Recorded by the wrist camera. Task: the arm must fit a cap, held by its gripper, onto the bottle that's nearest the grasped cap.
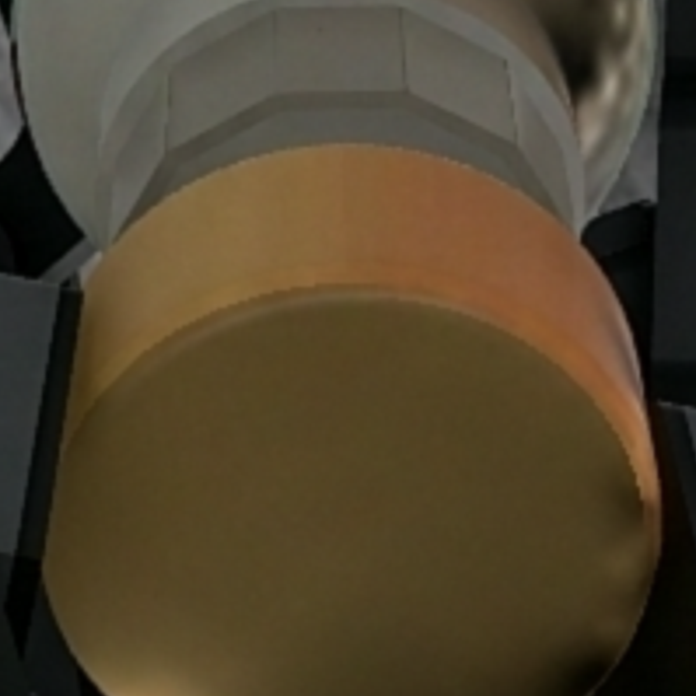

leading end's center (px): [345, 408]
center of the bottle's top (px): [343, 302]
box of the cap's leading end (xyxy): [51, 141, 638, 649]
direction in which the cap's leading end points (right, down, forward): [0.00, -0.53, 0.85]
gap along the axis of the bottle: 13.0 mm
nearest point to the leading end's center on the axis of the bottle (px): [346, 400]
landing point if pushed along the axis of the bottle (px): [342, 310]
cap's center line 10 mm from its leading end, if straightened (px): [347, 491]
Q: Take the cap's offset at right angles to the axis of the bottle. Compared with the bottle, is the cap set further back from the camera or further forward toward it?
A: Further back
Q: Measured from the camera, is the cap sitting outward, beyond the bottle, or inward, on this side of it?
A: Outward
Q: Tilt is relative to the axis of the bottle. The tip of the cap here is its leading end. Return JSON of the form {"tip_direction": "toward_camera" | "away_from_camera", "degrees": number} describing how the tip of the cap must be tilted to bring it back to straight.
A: {"tip_direction": "toward_camera", "degrees": 3}
